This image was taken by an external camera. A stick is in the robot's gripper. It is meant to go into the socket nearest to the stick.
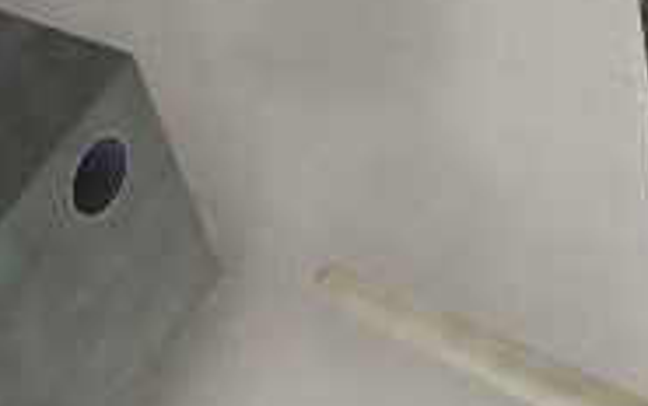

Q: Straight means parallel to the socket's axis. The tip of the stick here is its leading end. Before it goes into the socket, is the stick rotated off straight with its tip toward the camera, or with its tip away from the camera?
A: It's rotated with its tip away from the camera.

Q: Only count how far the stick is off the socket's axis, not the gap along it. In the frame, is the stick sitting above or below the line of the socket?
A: Below

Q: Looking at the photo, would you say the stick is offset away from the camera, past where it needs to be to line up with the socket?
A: Yes

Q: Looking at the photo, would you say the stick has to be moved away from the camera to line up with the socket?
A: No

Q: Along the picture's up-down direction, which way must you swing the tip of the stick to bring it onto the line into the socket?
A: Downward
